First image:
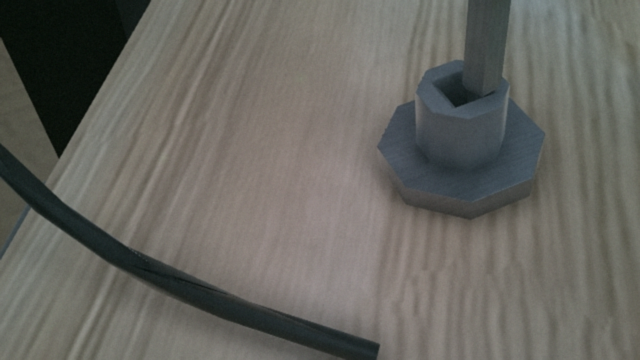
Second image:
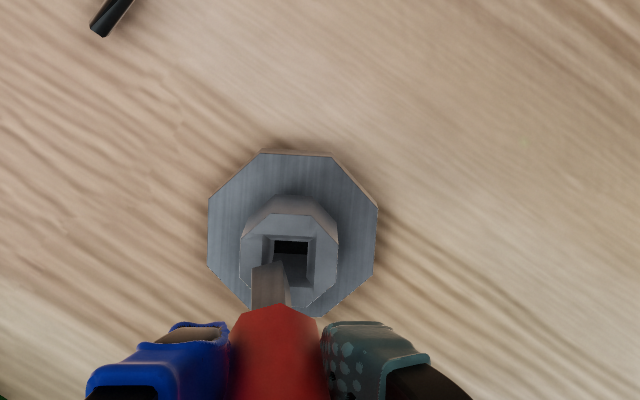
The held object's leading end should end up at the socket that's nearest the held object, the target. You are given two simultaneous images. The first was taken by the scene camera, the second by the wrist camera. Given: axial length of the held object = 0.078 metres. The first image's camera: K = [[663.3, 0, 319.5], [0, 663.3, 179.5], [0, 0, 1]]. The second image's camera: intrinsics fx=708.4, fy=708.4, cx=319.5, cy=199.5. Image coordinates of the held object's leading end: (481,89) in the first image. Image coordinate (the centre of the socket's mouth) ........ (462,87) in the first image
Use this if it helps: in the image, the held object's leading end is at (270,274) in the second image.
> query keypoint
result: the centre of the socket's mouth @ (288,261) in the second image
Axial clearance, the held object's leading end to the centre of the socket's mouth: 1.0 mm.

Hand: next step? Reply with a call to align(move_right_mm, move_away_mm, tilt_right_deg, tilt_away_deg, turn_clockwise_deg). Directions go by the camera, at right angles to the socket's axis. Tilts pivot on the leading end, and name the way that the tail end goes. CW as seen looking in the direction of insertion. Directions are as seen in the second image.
align(3.8, -3.8, -6, -4, 18)

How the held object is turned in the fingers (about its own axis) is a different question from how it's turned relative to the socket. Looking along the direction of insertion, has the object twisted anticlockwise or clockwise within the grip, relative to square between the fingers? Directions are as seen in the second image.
anticlockwise

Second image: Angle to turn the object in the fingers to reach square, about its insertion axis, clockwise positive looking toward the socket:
+18°
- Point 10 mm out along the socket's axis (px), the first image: (463,58)
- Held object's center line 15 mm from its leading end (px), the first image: (485,39)
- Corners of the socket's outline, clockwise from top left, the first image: (432,82), (470,68), (493,92), (453,107)
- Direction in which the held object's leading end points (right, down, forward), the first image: [0.07, 0.76, 0.64]
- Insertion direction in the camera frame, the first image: [0.12, 0.68, 0.73]
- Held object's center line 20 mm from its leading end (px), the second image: (272,313)
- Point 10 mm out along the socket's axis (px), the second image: (286,275)
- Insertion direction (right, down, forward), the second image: [0.00, -0.24, 0.97]
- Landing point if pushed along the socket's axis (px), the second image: (270,273)
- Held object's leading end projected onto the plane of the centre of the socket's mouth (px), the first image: (480,91)

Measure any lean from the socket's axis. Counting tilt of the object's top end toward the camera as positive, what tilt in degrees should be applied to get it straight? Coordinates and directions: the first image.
7°

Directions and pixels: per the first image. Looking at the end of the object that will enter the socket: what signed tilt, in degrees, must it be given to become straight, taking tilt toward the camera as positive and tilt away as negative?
-7°
